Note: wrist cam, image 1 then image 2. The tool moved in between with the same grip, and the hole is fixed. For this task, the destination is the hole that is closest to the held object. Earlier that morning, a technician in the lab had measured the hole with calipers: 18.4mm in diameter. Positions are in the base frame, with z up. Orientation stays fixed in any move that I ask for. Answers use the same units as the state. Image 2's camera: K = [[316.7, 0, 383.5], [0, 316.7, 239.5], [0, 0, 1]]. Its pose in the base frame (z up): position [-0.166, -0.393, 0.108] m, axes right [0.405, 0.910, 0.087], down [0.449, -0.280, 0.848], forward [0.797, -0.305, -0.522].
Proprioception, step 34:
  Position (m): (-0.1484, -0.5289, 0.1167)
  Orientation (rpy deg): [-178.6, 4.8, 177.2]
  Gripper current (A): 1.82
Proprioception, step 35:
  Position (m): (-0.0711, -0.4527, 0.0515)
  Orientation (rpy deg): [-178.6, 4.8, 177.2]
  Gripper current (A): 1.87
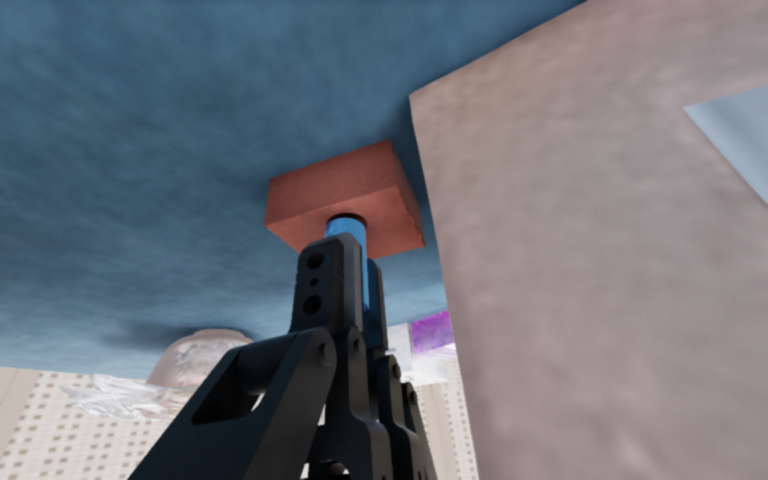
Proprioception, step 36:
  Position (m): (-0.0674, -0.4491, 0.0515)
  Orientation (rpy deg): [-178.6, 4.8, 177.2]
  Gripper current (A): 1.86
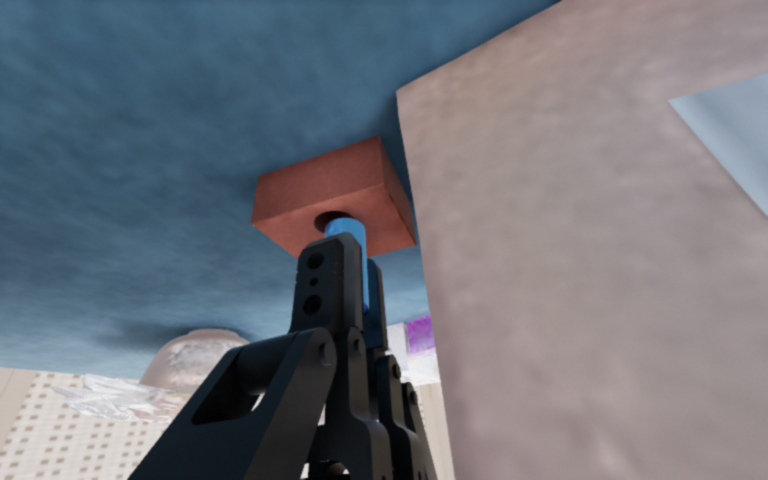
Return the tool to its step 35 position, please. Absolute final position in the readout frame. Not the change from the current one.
(-0.0711, -0.4527, 0.0515)
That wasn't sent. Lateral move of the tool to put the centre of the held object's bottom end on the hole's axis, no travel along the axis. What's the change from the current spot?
(-0.0022, -0.0037, 0.0000)
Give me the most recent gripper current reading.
1.86 A
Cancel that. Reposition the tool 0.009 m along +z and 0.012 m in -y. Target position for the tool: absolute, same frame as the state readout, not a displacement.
(-0.0674, -0.4611, 0.0605)
